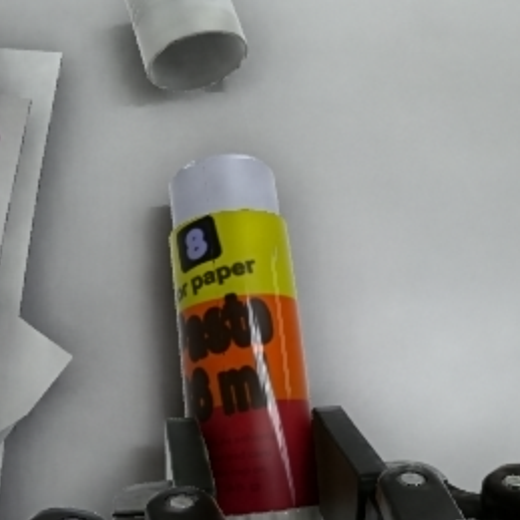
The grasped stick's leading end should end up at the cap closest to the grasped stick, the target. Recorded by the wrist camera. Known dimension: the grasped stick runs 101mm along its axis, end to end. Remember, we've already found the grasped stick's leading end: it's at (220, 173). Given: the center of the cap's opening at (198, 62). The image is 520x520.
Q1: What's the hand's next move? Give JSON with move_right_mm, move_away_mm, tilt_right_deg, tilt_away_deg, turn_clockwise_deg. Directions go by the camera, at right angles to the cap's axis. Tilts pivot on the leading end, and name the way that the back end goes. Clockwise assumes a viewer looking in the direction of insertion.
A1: {"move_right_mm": 3.1, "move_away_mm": 0.1, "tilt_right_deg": 8, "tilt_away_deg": 2, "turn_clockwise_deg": 0}
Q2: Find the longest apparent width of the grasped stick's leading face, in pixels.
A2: 95 px
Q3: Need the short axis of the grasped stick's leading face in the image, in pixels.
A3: 40 px
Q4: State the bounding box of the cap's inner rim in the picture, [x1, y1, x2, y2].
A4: [150, 32, 245, 89]
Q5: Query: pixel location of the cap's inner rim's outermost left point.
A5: (151, 76)
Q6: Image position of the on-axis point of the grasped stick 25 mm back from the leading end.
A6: (232, 266)
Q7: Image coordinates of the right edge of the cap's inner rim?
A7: (244, 48)
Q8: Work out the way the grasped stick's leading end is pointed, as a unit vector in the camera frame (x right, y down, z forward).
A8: [-0.06, -0.94, 0.33]
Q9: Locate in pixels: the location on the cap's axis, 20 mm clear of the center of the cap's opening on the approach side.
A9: (217, 123)
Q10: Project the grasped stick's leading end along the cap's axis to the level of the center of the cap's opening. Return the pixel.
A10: (187, 65)
